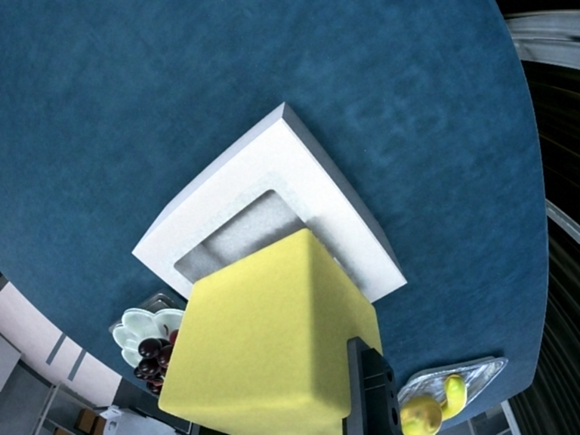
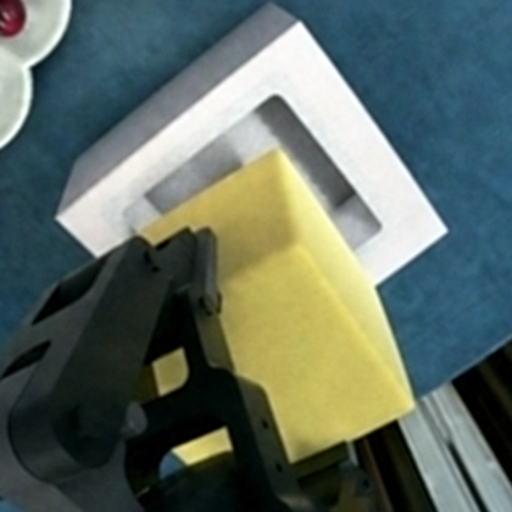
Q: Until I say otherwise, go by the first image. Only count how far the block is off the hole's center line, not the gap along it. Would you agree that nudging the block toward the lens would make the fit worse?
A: No
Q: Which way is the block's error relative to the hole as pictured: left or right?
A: Right
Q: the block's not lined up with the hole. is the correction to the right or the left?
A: to the left
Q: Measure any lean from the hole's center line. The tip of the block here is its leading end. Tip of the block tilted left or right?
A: Right
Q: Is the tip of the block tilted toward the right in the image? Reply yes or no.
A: yes
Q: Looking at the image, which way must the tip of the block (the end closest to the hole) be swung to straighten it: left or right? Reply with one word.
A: left
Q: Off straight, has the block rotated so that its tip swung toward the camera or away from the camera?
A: Toward the camera
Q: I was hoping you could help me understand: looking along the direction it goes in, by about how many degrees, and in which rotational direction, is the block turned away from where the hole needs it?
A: 4° clockwise
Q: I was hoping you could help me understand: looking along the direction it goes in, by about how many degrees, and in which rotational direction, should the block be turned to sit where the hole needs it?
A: 4° counterclockwise
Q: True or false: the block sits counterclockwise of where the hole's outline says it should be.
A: False.
